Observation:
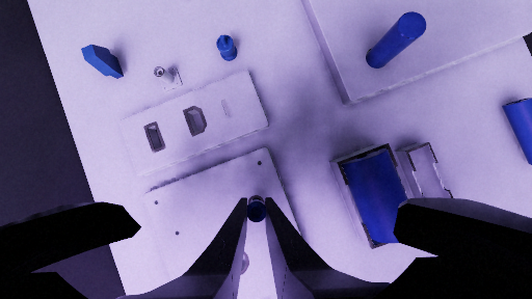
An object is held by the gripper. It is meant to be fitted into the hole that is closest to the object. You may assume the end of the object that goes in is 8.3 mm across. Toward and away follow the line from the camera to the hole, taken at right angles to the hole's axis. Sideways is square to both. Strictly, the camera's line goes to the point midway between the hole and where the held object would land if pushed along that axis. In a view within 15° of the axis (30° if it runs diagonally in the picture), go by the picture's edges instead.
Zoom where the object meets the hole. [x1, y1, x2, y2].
[190, 150, 300, 260]
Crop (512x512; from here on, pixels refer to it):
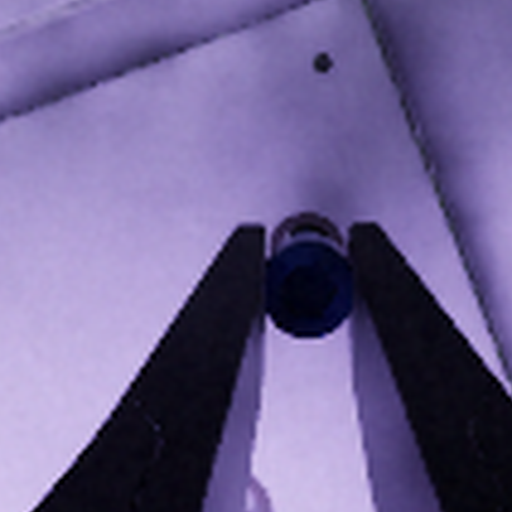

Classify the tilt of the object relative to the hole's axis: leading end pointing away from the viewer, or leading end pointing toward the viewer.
Away

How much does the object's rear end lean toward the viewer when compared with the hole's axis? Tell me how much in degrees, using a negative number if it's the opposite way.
8

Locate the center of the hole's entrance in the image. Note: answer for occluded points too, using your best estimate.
x=307, y=249

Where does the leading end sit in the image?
x=305, y=255

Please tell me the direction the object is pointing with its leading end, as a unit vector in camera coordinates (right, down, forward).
[-0.05, 0.13, 0.99]

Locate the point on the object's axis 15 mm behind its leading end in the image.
x=305, y=271

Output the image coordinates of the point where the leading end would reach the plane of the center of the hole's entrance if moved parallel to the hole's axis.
x=309, y=246

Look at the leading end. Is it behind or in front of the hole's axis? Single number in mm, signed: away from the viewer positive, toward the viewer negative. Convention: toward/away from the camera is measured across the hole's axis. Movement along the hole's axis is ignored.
-0.6

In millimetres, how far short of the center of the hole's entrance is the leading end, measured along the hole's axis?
Unclear from this far: probably 0 to 15 mm. A closer look would settle it.

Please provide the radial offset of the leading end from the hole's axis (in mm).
0.6
